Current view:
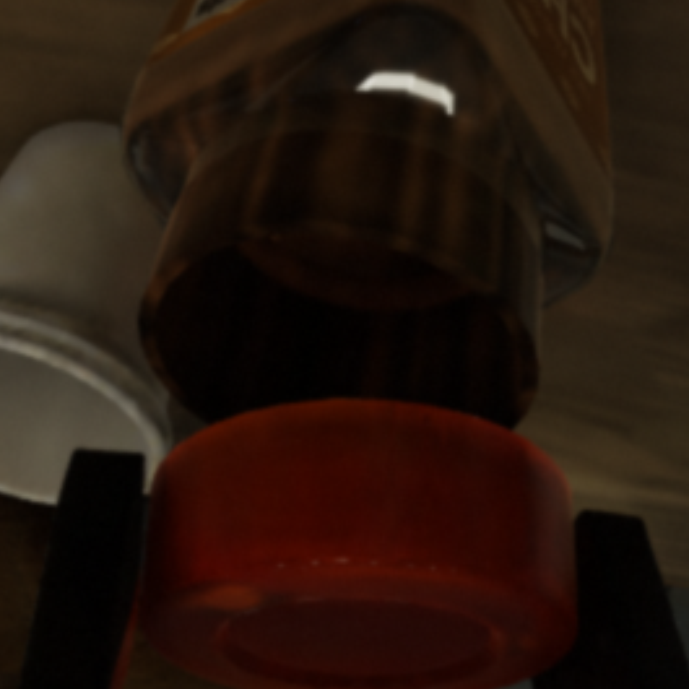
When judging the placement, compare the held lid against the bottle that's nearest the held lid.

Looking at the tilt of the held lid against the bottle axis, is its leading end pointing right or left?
Left
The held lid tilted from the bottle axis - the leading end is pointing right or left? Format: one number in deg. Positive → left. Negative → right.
+7
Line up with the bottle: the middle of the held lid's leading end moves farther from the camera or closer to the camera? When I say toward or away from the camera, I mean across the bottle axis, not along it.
Closer
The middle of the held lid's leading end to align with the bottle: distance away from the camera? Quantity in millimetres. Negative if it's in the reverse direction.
-18.6
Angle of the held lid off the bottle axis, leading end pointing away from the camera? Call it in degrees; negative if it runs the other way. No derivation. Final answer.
-1
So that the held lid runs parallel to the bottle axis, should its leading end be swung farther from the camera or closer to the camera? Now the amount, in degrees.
1° farther
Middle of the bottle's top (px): (335, 366)
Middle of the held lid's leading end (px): (361, 512)
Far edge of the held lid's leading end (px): (344, 589)
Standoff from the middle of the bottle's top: 4.7 mm
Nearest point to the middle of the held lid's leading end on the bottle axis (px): (327, 408)
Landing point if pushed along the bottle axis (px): (366, 474)
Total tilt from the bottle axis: 7°
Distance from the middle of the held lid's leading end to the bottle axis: 19.2 mm
